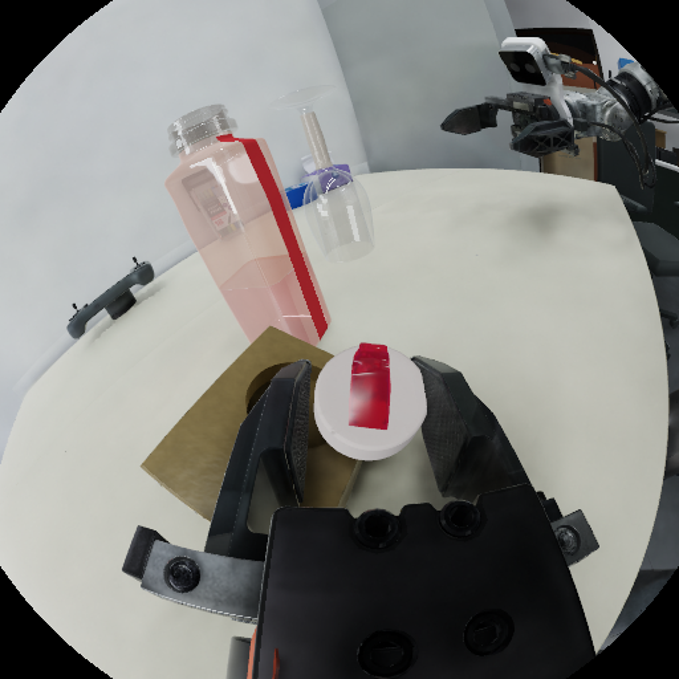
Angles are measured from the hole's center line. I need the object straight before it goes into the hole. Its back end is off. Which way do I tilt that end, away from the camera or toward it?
Away from the camera.
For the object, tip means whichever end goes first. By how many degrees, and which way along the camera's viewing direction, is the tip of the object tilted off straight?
17° away from the camera
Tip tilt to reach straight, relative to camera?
17° toward the camera.
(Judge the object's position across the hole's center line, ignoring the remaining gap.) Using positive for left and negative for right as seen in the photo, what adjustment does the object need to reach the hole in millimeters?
+26.1 mm
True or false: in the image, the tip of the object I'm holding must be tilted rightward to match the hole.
False
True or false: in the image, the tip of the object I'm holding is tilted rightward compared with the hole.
True
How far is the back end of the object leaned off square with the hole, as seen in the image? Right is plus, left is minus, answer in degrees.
-7°
